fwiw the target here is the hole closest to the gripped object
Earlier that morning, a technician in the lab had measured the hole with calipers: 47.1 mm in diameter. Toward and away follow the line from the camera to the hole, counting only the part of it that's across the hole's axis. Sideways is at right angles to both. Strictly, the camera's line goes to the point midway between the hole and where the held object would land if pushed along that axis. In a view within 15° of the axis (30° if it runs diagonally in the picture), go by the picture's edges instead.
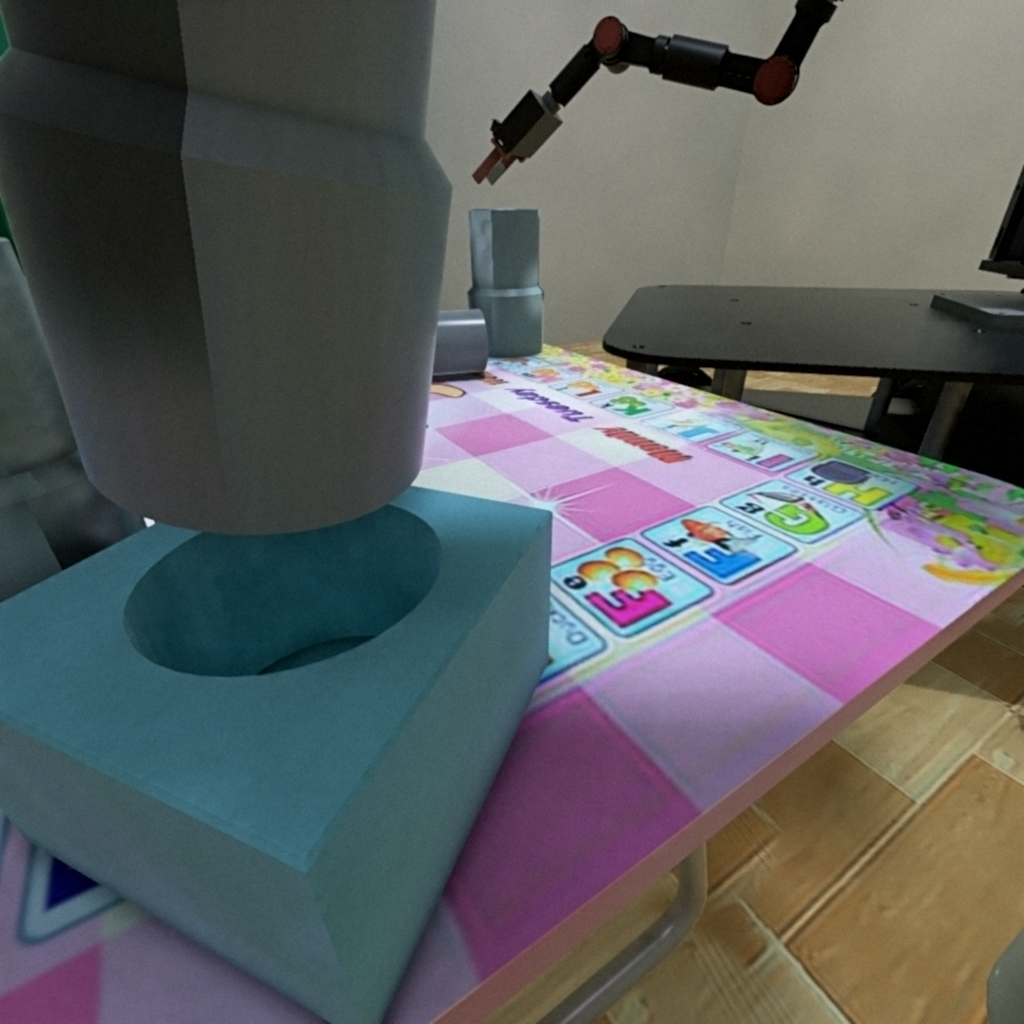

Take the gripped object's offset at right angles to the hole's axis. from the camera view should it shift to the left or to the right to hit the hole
to the left
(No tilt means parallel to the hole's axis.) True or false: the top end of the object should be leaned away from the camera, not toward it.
True
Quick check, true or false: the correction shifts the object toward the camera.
True
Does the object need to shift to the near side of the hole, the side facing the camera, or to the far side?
near
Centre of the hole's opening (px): (295, 566)
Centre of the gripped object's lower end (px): (271, 441)
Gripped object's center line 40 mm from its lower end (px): (246, 103)
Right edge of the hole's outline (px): (435, 531)
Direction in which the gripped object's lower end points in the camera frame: [-0.19, 0.81, 0.56]
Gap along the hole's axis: 20.6 mm
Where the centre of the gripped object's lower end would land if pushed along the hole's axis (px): (300, 558)
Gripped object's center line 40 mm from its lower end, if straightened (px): (187, 99)
